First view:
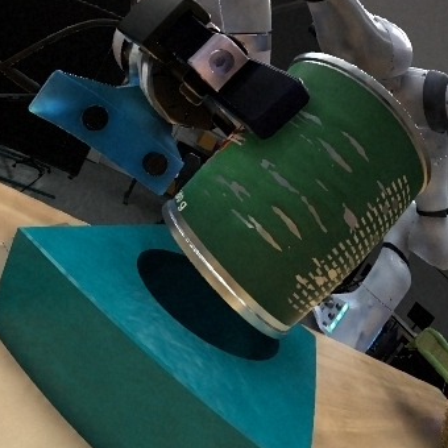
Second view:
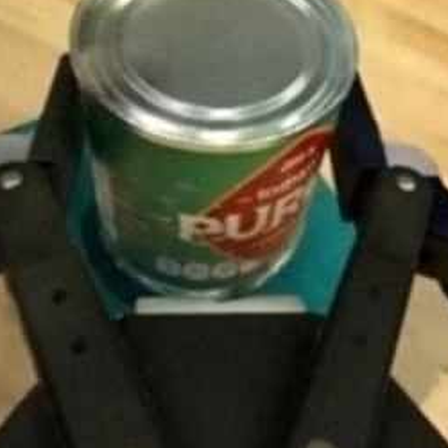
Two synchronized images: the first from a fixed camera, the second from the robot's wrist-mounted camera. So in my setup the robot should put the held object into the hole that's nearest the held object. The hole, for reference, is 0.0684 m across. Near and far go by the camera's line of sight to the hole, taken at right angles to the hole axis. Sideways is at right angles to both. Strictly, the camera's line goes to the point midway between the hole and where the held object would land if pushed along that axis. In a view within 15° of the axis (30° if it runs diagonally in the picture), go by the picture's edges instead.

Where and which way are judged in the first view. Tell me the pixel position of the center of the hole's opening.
[212, 297]

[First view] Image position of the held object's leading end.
[226, 267]

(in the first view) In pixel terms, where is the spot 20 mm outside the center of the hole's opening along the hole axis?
[240, 257]

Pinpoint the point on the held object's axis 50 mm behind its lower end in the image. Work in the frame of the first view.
[319, 172]

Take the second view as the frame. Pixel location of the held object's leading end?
[204, 198]

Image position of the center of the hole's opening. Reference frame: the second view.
[184, 215]

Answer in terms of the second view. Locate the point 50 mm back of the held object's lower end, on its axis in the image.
[212, 99]

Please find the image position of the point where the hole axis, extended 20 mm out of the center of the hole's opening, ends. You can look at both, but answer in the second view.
[197, 191]

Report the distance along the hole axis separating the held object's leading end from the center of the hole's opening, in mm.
14.2 mm

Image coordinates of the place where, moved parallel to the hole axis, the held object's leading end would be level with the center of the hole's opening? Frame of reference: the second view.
[194, 215]

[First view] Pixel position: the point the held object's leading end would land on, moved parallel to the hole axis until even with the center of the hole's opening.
[206, 297]

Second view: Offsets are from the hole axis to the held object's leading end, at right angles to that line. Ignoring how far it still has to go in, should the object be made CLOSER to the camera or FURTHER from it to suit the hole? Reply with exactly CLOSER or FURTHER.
CLOSER

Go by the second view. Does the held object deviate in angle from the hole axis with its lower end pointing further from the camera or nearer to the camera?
Nearer

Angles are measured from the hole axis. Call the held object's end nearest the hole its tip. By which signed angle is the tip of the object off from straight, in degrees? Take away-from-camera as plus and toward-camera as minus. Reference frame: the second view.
-3°

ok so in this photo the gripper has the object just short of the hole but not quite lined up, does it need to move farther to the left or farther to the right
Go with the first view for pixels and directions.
farther to the right

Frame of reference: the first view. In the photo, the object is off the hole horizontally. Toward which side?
The left side

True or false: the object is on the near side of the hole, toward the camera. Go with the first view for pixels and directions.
True
